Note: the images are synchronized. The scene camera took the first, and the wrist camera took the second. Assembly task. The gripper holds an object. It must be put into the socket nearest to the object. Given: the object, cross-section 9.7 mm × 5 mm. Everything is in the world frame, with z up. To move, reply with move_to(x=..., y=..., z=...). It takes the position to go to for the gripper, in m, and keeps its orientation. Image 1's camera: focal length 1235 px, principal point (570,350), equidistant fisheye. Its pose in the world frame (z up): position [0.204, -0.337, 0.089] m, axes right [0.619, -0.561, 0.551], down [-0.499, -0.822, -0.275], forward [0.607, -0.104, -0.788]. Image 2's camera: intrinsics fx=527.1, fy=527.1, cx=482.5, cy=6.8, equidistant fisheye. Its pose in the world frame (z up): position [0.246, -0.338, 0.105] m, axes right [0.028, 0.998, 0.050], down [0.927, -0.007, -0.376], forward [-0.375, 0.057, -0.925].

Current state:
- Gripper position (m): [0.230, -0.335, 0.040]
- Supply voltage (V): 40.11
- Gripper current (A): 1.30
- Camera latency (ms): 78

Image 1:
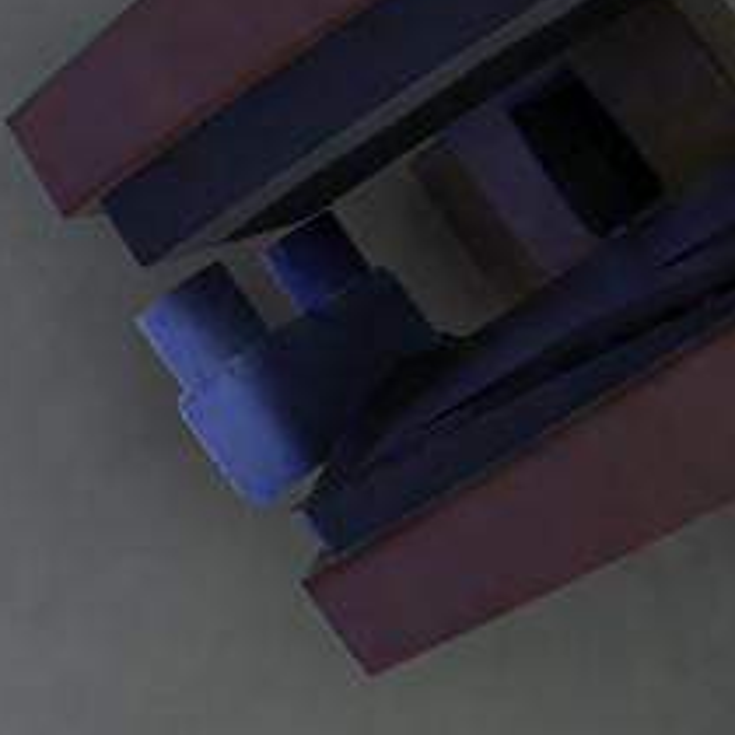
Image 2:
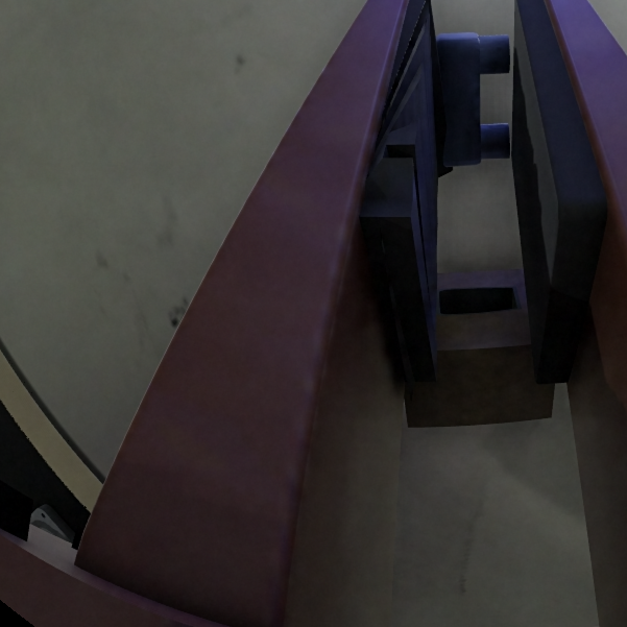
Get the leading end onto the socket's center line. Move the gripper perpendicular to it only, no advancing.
move_to(x=0.234, y=-0.335, z=0.047)
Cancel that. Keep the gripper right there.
move_to(x=0.230, y=-0.335, z=0.040)
